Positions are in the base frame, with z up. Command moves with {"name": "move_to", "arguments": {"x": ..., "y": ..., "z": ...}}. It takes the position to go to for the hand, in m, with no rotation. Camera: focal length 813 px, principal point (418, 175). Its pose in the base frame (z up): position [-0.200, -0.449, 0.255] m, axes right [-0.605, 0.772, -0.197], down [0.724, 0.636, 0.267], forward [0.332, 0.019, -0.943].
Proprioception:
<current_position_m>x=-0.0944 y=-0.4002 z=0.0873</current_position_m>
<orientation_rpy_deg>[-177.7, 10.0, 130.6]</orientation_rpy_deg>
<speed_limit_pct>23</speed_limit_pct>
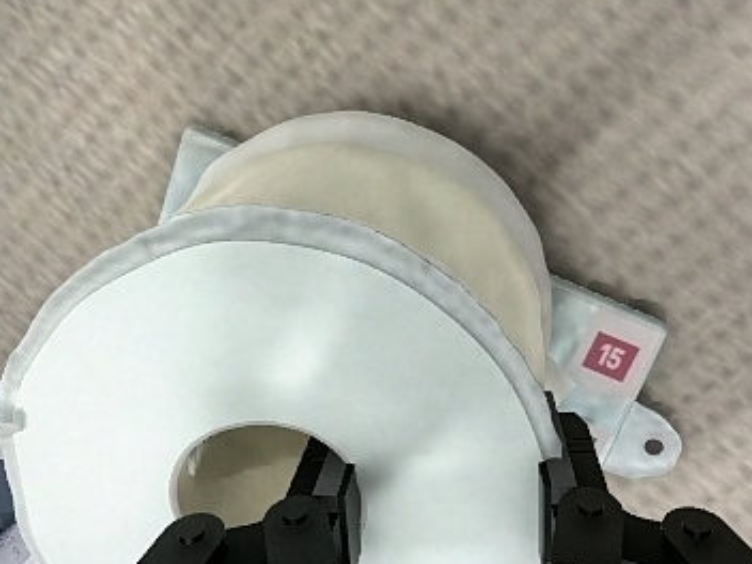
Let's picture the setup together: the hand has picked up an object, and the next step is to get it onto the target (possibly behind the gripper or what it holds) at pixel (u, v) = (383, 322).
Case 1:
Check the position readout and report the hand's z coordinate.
0.0873 m
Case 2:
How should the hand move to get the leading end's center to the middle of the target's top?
{"name": "move_to", "arguments": {"x": -0.0923, "y": -0.3848, "z": 0.0798}}
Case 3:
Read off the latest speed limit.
23%
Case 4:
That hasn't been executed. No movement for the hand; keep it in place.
{"name": "move_to", "arguments": {"x": -0.0944, "y": -0.4002, "z": 0.0873}}
